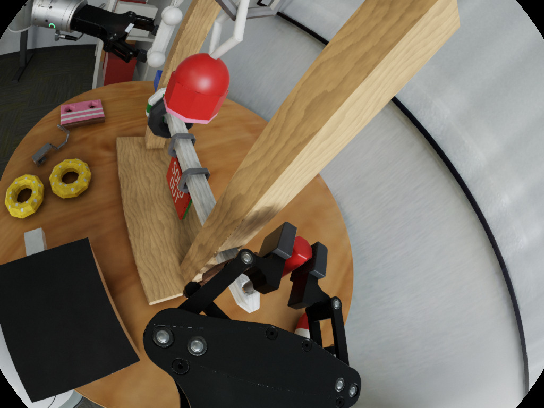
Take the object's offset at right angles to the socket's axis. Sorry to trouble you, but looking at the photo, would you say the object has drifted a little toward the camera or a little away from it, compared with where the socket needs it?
toward

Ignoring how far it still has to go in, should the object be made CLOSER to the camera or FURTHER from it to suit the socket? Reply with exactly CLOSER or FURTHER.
FURTHER

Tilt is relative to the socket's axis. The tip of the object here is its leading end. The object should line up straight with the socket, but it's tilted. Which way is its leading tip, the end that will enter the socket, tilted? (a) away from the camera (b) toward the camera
b

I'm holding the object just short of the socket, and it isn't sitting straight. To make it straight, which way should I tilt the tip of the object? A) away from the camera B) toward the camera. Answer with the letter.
A

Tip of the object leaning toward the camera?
Yes

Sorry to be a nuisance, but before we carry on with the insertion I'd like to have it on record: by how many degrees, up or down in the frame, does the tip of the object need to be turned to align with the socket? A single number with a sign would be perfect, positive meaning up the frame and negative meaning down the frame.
+3°

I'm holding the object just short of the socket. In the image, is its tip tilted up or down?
Down

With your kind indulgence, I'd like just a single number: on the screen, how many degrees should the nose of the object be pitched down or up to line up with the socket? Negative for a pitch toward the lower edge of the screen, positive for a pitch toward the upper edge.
+3°
